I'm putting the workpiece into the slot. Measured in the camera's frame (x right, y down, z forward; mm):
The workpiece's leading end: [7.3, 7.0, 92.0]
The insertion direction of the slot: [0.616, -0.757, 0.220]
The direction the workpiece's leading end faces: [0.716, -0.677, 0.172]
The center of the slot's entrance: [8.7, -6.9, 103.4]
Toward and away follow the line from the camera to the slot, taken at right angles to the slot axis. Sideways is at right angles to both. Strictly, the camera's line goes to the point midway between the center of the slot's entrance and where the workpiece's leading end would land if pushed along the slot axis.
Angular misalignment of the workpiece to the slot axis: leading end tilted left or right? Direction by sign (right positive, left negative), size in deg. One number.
+7.5

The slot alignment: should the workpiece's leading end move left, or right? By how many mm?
8.2 mm left

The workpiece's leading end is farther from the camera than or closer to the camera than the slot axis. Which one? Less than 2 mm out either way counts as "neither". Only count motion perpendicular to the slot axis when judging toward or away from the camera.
closer

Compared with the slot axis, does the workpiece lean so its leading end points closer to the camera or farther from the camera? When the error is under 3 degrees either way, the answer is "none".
none
